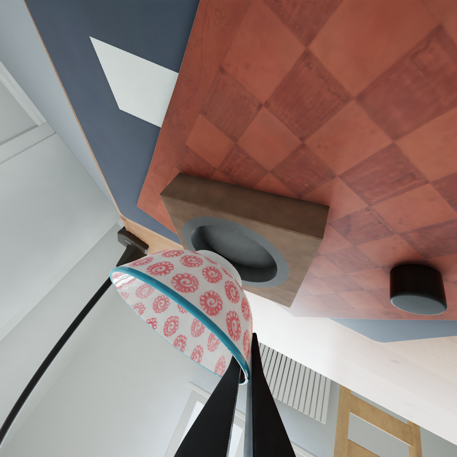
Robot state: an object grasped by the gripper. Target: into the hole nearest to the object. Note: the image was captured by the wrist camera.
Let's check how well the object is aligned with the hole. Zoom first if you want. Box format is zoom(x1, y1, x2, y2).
zoom(120, 170, 330, 380)
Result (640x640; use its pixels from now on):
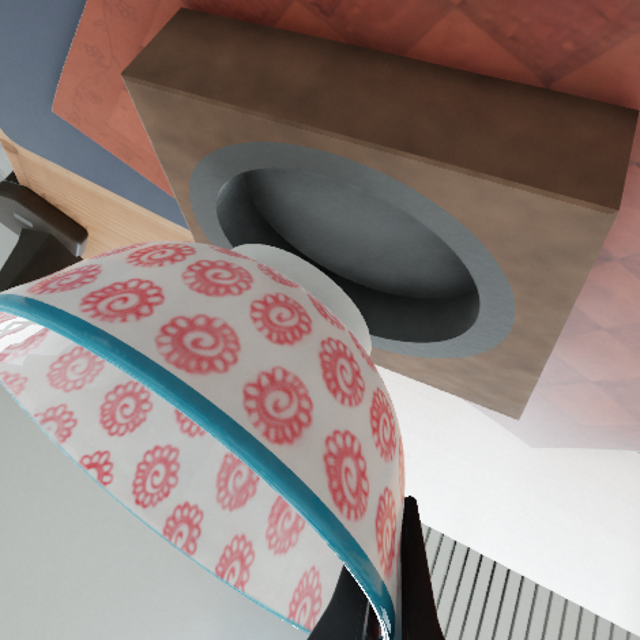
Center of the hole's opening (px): [340, 265]
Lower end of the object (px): [296, 306]
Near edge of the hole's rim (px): [378, 196]
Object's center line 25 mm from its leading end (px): [245, 374]
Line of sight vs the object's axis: 62.1°
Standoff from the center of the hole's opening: 16.4 mm
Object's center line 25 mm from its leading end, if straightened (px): [256, 385]
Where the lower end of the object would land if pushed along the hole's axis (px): [319, 261]
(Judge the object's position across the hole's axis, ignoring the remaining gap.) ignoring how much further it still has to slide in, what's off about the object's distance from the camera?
it's too far
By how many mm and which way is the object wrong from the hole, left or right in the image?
6.2 mm left
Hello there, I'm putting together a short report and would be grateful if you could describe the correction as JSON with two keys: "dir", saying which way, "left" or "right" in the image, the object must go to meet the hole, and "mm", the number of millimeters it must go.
{"dir": "right", "mm": 6.2}
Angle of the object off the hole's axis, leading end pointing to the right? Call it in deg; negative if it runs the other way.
8.5
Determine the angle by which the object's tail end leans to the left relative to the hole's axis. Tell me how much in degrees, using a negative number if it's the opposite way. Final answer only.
8.5
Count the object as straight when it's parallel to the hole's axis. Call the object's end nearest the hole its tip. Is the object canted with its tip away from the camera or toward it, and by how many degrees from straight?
Tip away from the camera, 6.7°
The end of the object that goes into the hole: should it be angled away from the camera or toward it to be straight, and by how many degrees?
Toward the camera, 6.7°
